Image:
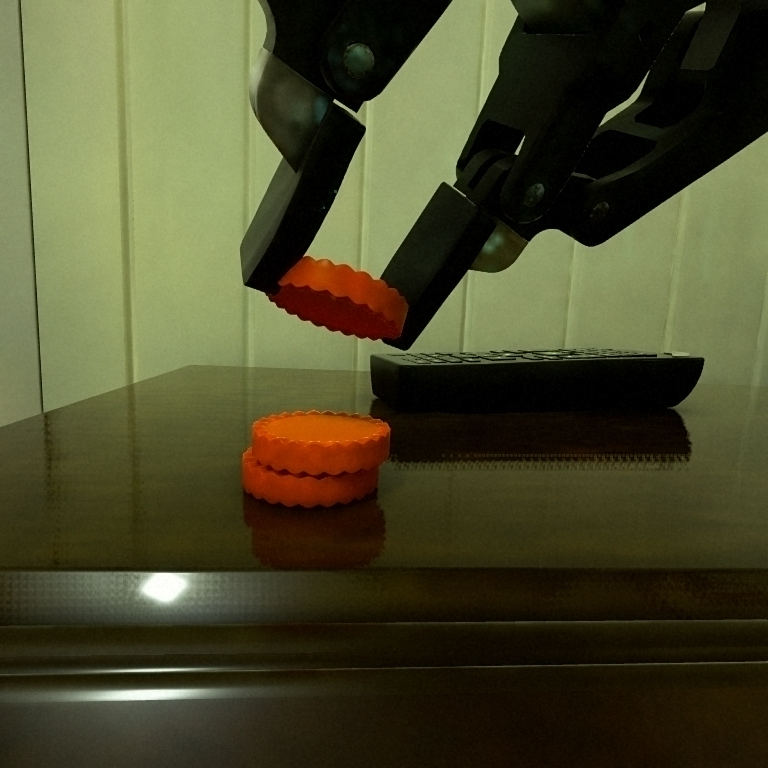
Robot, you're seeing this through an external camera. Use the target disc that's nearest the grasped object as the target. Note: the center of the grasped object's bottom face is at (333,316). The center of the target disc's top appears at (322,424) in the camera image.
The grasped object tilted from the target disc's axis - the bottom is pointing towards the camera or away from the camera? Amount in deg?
towards, 14.8 deg

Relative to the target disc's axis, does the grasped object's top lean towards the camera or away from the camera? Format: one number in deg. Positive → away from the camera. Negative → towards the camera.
14.8

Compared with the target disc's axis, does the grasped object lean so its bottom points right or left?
left

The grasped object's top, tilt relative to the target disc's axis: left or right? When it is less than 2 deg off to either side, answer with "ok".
right

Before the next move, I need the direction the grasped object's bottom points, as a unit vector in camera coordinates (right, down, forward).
[-0.27, 0.95, -0.14]

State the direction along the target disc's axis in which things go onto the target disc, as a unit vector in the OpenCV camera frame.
[-0.05, 0.99, 0.15]

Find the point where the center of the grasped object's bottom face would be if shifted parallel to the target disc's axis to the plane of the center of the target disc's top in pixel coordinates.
(330,424)

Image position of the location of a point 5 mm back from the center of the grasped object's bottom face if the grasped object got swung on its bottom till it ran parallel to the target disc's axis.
(333,294)
